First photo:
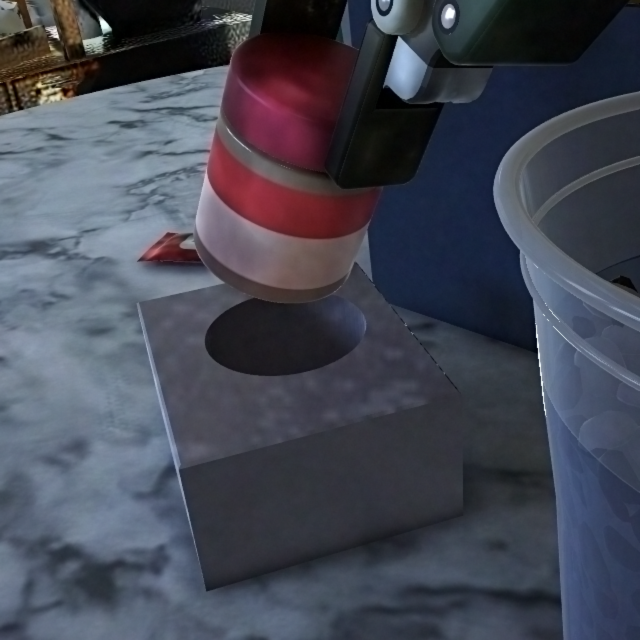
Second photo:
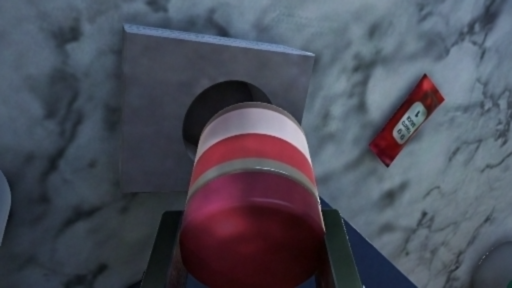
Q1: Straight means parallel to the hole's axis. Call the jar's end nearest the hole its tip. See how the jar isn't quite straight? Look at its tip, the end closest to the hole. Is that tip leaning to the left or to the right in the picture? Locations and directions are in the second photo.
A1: Right

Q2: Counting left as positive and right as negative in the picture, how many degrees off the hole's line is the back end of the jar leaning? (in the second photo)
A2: 19°

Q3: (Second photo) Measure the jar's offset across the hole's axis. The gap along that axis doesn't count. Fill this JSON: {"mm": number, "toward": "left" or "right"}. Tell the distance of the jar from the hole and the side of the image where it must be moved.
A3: {"mm": 2.2, "toward": "left"}

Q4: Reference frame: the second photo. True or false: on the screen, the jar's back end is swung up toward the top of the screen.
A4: False

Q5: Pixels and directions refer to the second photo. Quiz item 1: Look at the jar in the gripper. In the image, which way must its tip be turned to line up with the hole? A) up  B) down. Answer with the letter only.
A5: B
